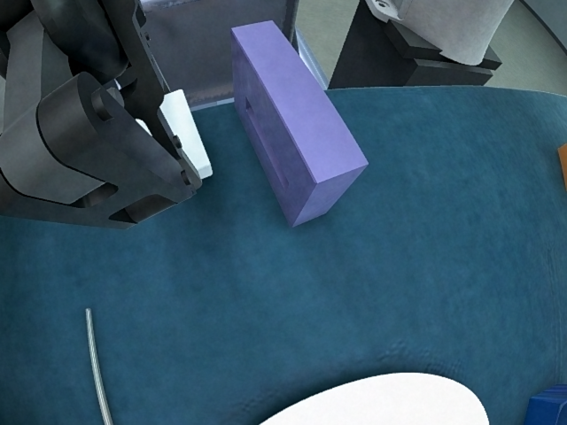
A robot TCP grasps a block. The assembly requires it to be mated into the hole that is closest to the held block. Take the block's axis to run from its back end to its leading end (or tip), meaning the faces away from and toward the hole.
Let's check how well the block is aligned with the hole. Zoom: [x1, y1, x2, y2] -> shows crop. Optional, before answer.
[90, 0, 340, 250]
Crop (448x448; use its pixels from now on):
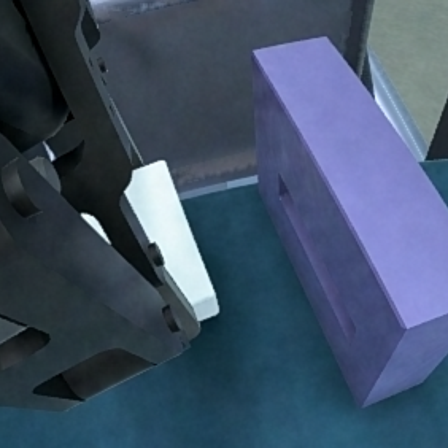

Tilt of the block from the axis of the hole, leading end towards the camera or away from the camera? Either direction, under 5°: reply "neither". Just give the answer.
neither

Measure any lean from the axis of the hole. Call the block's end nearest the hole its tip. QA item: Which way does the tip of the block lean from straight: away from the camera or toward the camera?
The tip leans 1.5° away from the camera.

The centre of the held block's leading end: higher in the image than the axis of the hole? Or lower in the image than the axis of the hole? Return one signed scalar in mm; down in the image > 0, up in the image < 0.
-19.0

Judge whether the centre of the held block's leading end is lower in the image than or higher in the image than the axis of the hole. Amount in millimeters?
higher, 19.0 mm

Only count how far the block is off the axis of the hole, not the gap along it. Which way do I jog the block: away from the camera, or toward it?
toward

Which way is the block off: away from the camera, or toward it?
away

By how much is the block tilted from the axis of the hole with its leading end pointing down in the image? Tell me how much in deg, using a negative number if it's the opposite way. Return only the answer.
-0.2

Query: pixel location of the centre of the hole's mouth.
[313, 254]

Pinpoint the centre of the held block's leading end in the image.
[189, 230]

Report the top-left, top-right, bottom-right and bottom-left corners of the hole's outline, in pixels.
[278, 171], [356, 329], [350, 346], [278, 196]

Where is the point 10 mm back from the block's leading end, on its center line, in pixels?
[159, 241]

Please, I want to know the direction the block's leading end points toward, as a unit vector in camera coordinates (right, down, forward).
[0.90, -0.37, 0.24]

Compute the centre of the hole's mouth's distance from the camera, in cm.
14.5 cm

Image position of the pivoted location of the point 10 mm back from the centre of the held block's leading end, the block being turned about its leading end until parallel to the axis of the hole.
[159, 241]

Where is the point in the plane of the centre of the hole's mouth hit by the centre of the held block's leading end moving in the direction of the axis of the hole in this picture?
[284, 198]
